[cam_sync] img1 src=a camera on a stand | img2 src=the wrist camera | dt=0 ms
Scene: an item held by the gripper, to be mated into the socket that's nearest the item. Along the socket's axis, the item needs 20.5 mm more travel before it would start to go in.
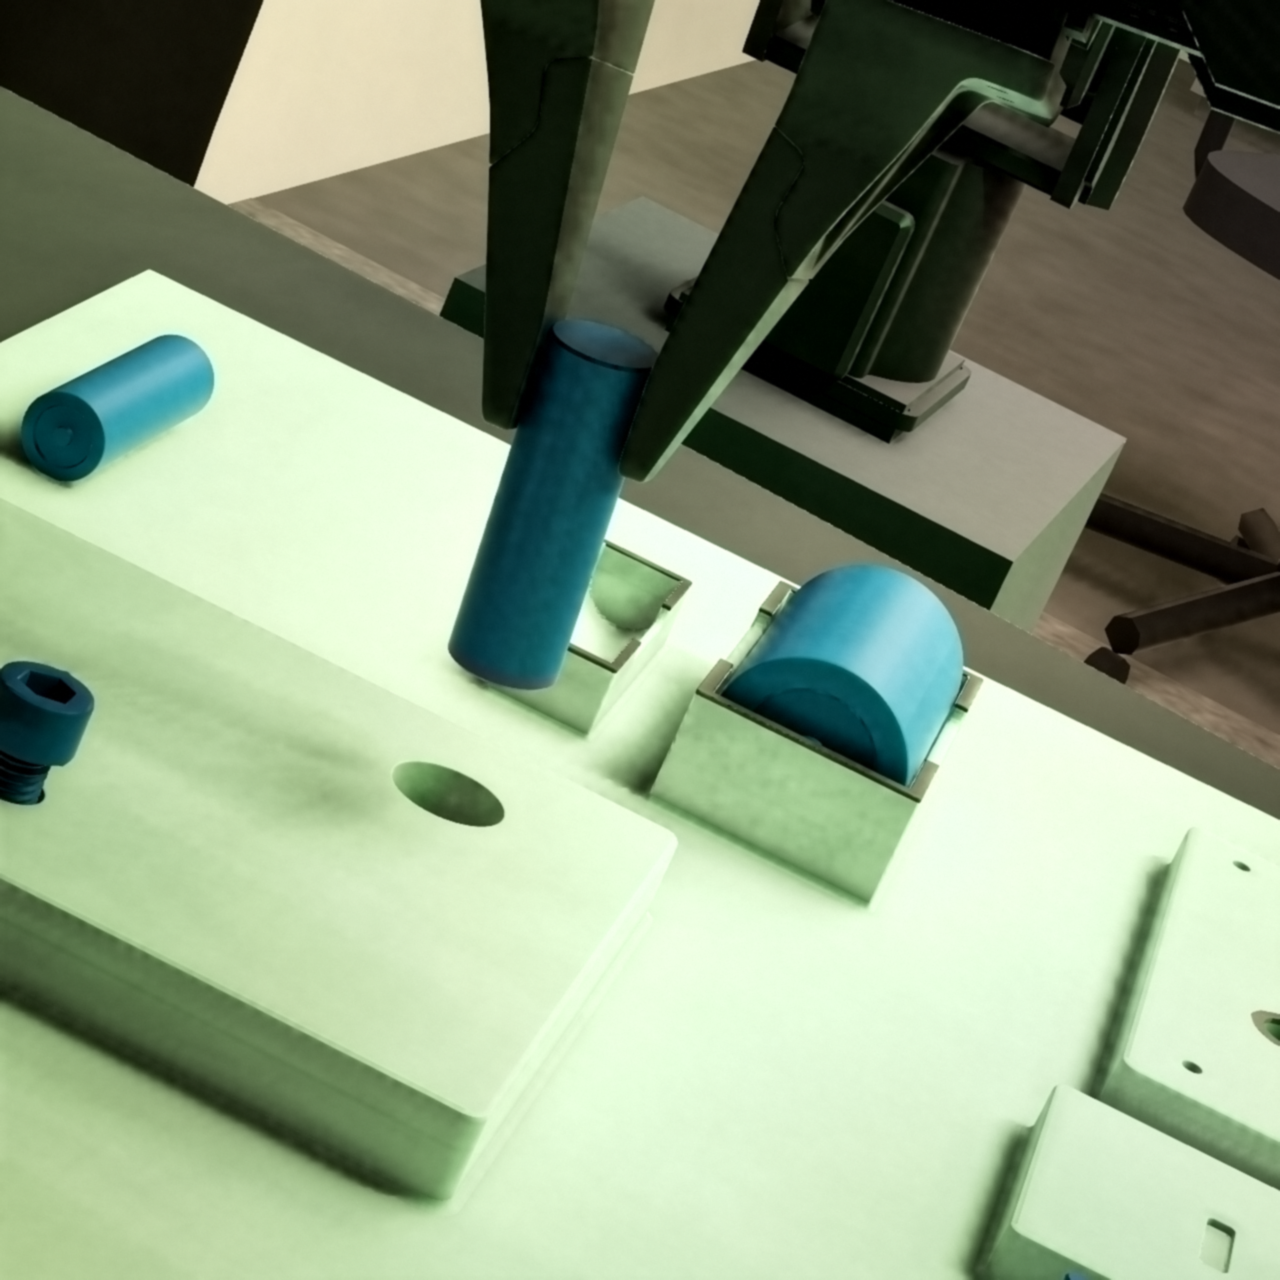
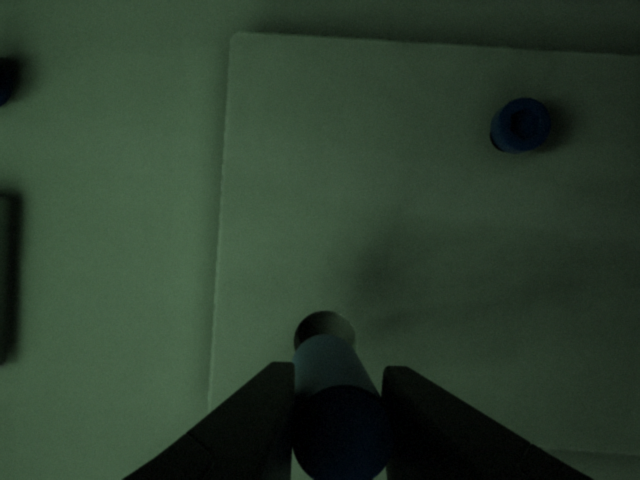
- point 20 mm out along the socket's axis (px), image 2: (323, 360)
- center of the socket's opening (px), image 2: (325, 341)
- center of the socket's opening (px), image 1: (448, 793)

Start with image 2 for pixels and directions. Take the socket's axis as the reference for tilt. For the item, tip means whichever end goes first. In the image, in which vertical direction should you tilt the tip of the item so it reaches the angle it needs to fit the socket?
Up

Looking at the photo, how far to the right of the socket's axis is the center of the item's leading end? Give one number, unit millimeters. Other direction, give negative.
0.4

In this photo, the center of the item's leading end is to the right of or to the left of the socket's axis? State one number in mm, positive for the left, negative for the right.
-0.4
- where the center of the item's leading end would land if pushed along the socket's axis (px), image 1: (448, 787)

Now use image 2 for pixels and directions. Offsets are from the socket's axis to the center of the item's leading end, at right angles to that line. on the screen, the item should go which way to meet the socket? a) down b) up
b
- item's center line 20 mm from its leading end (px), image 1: (543, 537)
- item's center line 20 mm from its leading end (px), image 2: (330, 388)
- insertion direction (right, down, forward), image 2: [0.03, -0.05, 1.00]
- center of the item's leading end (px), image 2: (325, 367)
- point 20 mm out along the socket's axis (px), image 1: (500, 671)
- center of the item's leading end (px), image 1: (501, 664)
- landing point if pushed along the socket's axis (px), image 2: (327, 347)
